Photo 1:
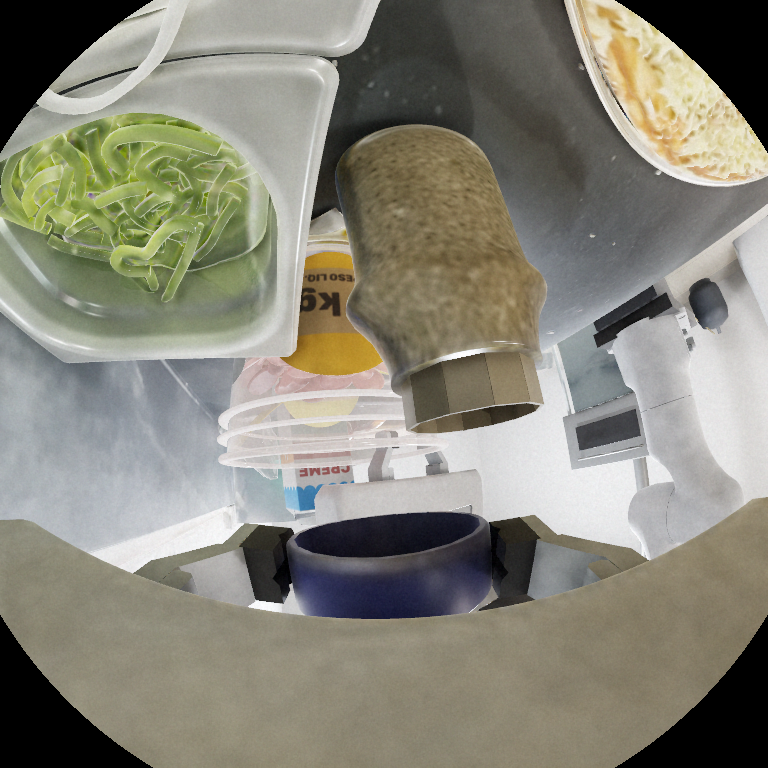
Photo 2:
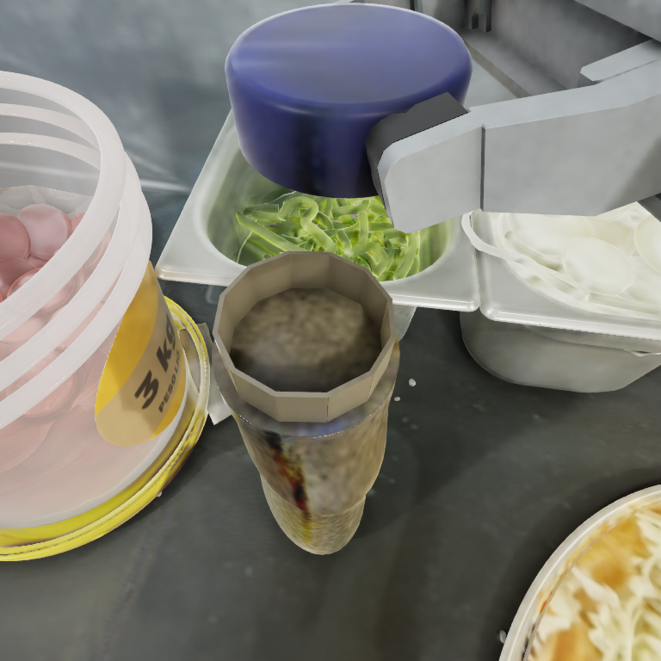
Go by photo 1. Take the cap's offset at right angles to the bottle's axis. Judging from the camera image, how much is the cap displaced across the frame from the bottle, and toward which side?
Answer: 32.4 mm toward the left

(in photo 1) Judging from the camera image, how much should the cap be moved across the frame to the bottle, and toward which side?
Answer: 32.4 mm toward the right

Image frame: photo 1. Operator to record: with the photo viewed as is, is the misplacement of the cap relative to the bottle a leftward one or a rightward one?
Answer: Leftward

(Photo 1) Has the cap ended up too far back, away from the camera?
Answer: No

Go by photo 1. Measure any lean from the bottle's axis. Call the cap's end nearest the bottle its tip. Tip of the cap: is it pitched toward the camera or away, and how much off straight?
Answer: Toward, 2°
